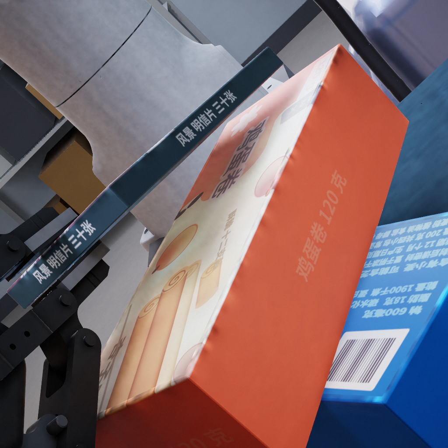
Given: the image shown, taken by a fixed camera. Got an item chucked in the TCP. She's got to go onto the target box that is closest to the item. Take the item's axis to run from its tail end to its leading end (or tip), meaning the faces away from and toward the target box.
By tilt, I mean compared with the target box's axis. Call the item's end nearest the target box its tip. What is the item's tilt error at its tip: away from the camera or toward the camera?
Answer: The tip is off by 13° toward the camera.
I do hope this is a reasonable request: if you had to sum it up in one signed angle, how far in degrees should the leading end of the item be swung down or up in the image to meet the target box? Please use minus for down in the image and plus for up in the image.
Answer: +3°
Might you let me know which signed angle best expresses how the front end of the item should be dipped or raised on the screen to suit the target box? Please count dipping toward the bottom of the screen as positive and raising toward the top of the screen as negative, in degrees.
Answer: -3°
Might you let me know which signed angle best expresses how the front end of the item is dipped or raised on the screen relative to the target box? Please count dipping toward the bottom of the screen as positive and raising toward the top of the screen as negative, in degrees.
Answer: +3°
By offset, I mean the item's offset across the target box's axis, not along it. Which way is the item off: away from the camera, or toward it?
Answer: away
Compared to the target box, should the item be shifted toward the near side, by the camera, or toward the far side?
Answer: Toward the near side, 30.9 mm.
